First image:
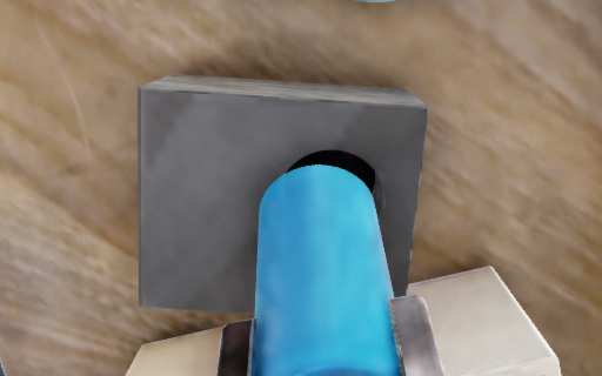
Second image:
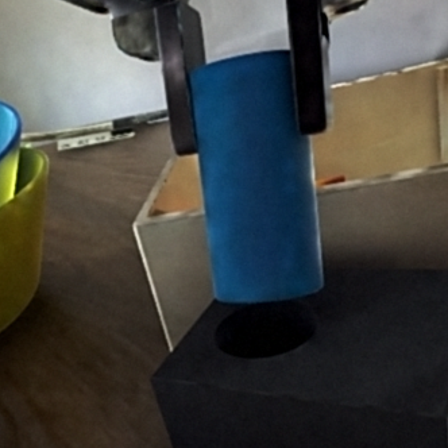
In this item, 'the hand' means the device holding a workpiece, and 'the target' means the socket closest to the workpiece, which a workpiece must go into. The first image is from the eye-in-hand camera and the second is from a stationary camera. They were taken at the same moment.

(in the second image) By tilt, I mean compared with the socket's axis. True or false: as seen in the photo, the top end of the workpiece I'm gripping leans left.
False

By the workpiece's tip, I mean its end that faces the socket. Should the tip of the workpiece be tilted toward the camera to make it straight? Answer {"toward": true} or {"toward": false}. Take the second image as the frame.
{"toward": false}

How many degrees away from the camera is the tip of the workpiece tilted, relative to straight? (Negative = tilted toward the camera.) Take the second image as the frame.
-20°

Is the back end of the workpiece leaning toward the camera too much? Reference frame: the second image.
No

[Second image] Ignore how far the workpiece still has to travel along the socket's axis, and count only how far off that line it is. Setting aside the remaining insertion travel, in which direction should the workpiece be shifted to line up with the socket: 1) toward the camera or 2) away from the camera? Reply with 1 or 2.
2

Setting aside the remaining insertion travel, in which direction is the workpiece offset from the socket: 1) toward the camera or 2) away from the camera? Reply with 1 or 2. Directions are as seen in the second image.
1

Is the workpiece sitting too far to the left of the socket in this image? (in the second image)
No

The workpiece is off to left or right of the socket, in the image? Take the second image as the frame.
Right

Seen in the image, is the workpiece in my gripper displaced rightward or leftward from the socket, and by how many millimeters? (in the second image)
Rightward, 3 mm
